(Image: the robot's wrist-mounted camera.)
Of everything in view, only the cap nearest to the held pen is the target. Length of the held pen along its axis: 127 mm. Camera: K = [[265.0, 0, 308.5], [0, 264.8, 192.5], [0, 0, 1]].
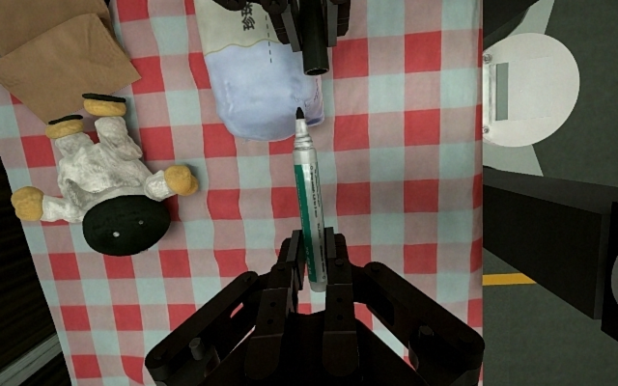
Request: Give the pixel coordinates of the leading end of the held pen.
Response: x=298, y=107
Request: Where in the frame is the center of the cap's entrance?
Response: x=316, y=72
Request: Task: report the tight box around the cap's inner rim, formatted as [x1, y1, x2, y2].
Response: [306, 69, 326, 75]
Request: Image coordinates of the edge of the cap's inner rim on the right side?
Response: x=326, y=70
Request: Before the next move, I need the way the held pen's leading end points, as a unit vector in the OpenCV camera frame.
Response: [-0.12, -0.97, -0.21]
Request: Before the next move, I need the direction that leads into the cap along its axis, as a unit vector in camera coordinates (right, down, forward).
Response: [-0.11, -0.98, -0.17]
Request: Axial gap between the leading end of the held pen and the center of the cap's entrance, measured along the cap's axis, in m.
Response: 0.020 m
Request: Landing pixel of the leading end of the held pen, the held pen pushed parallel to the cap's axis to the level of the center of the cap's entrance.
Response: x=295, y=73
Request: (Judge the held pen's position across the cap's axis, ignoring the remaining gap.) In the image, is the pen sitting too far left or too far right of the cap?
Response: Left
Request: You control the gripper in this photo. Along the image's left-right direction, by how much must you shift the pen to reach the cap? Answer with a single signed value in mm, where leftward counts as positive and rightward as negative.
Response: -13 mm
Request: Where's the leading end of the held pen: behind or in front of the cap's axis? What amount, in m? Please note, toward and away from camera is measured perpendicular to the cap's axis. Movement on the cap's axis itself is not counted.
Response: Hard to tell from this view: probably between 0.006 m in front and 0.004 m behind. I'd look again from closer, or from another side.
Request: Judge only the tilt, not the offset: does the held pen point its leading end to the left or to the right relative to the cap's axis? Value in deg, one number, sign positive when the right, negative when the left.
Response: 0
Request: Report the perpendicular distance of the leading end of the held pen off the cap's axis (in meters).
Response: 0.014 m
